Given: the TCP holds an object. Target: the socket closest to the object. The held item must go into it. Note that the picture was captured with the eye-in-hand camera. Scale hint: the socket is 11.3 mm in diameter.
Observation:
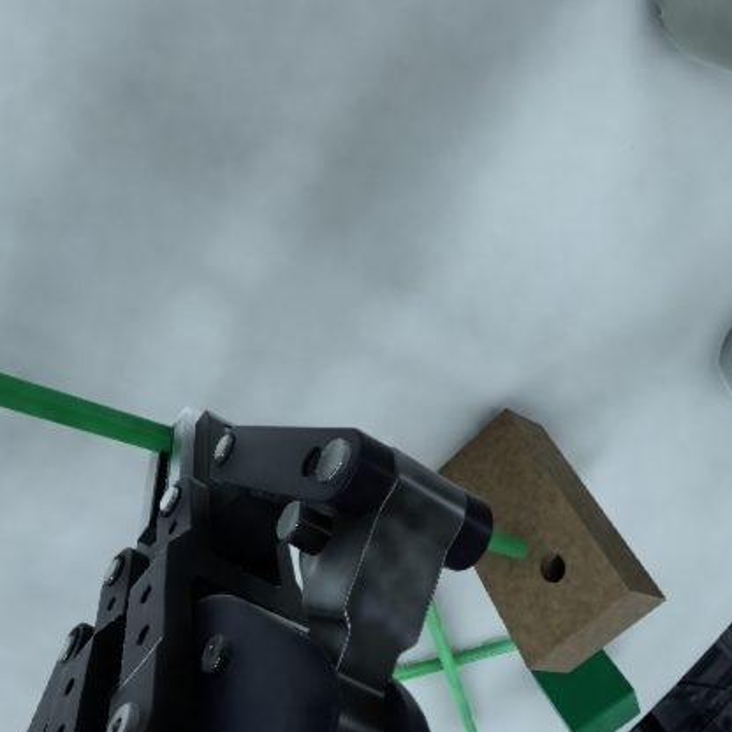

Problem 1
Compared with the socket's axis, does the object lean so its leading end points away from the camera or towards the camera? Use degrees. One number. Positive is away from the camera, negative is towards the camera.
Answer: -1
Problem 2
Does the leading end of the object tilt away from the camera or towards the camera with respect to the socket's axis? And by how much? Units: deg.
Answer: 1° towards
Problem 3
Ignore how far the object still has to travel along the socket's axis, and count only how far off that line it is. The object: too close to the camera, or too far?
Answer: Too far
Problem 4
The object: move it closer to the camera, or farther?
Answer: Closer
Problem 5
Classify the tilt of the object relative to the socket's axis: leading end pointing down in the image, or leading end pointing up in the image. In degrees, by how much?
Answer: 1° down
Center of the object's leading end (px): (520, 549)
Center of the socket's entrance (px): (552, 567)
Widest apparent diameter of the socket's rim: 31 px
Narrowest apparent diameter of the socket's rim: 26 px
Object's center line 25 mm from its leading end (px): (484, 538)
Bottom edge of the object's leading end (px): (518, 558)
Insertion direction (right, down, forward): [0.70, 0.37, 0.62]
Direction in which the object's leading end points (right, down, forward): [0.70, 0.38, 0.60]
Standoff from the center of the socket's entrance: 9.9 mm
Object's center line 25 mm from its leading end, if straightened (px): (485, 539)
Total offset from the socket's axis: 9.8 mm
